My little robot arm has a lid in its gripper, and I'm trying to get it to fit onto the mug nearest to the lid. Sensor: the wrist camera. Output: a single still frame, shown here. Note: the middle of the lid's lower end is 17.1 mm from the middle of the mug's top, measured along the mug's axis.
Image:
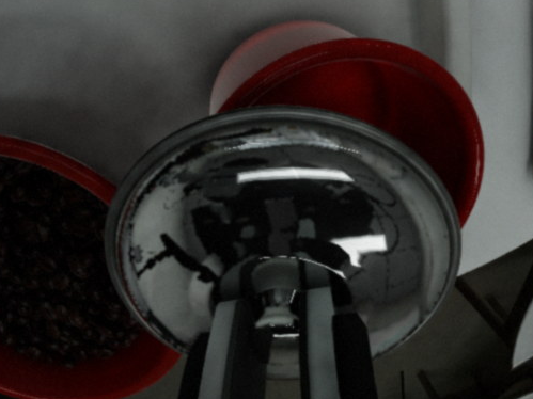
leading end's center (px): (282, 276)
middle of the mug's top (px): (352, 201)
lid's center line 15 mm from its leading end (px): (281, 319)
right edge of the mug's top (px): (486, 151)
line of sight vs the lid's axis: 44°
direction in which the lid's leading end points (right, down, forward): [-0.03, -0.61, 0.79]
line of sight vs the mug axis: 37°
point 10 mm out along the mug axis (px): (362, 220)
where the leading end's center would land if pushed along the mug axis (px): (273, 237)

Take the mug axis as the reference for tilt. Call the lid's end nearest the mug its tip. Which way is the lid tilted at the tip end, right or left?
Right

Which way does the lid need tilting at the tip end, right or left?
Left

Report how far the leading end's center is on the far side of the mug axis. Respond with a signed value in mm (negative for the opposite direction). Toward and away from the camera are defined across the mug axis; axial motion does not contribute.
2.3

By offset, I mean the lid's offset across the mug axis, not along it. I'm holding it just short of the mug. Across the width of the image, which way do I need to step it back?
To the right.

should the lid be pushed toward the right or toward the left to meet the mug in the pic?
toward the right
